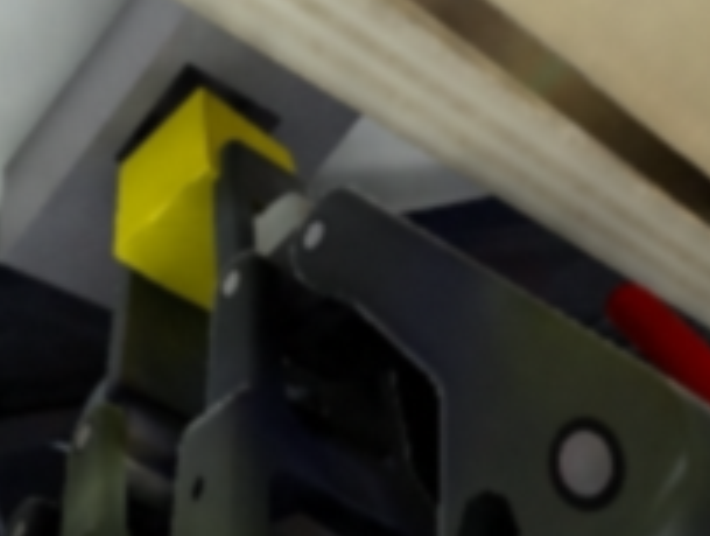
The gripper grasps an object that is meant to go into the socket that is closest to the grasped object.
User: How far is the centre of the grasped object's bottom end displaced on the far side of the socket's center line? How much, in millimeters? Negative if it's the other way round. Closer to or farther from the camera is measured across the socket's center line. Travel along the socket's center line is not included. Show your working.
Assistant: Leading end at (205, 158), socket at (199, 139)
Gap along the axis ≈ 5.6 mm
Pushed straight in, it lands at (200, 146)
Its miss has a component of 7.0 px to the far side
Scale that way ≈ 3.32 px/mm
Offset = 7.0 / 3.32 = 2.1 mm
Final answer: +2.1
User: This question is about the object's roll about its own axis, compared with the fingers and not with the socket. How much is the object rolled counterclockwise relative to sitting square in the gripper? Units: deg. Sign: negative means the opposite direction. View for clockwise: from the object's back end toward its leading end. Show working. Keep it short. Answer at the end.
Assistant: Across its leading end, its midline runs from (165, 195) to (247, 119)
Square in the fingers, that would run from (169, 198) to (243, 116)
So it's rolled about 5° clockwise
Final answer: -5
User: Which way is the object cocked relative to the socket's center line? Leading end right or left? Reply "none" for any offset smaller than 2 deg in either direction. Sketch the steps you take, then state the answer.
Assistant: Leading end at (205, 158)
20 mm back along its center line: (210, 215)
If it were straight, that would be at (225, 210)
The difference has a component of 15.8 px left
At about 4.53 px/mm, that's 15.8 / 4.53 = 3.5 mm
Its back end leans asin(3.5 / 20) = 10° that way, so its leading end points right
Final answer: right
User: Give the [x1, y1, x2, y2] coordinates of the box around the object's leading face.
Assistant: [120, 85, 290, 225]
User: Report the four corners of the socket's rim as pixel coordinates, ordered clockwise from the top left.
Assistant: (187, 61), (283, 118), (210, 209), (112, 159)
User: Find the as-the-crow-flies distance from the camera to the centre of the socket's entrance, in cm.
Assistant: 18.8 cm
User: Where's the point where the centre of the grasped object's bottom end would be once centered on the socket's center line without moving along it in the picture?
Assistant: (204, 151)
